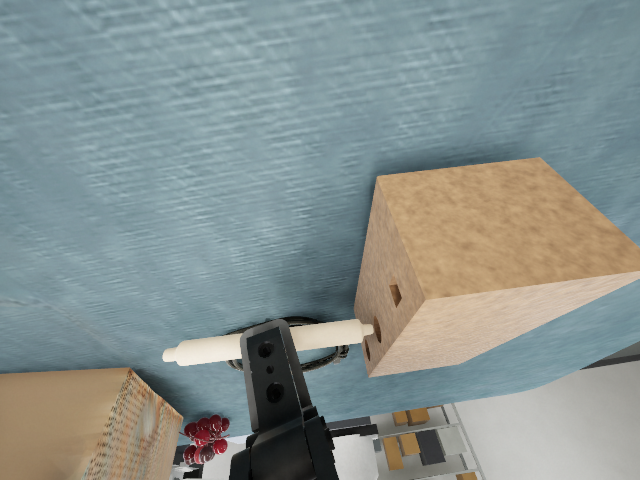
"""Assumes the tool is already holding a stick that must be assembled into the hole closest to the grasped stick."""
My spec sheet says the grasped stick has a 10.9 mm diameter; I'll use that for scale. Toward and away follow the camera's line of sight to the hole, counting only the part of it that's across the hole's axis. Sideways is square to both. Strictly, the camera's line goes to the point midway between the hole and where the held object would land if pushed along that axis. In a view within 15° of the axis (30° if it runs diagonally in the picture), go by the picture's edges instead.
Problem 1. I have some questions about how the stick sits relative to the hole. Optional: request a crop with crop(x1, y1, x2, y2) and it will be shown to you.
crop(280, 290, 390, 400)
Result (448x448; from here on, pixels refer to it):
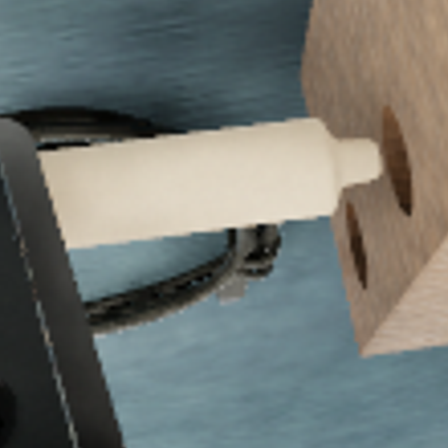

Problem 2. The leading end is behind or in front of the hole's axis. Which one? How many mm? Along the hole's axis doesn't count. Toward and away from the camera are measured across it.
Can't tell exactly from this view: somewhere between 2.0 mm in front and 8.0 mm behind. I'd look again from closer, or from another side.

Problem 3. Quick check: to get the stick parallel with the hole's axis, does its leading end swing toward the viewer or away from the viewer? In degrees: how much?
toward, 1°

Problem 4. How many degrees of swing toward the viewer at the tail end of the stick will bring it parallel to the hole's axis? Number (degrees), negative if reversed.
-1

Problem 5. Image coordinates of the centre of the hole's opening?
(396, 159)

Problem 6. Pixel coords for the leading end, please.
(378, 158)

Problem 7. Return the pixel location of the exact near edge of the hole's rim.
(408, 157)

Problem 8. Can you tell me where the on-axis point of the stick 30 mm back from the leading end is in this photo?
(129, 189)

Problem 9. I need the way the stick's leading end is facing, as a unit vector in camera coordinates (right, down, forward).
[0.99, -0.11, 0.04]

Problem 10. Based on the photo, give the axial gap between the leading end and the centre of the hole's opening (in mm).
1.8 mm

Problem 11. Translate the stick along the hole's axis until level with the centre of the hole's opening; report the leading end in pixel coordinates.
(393, 156)
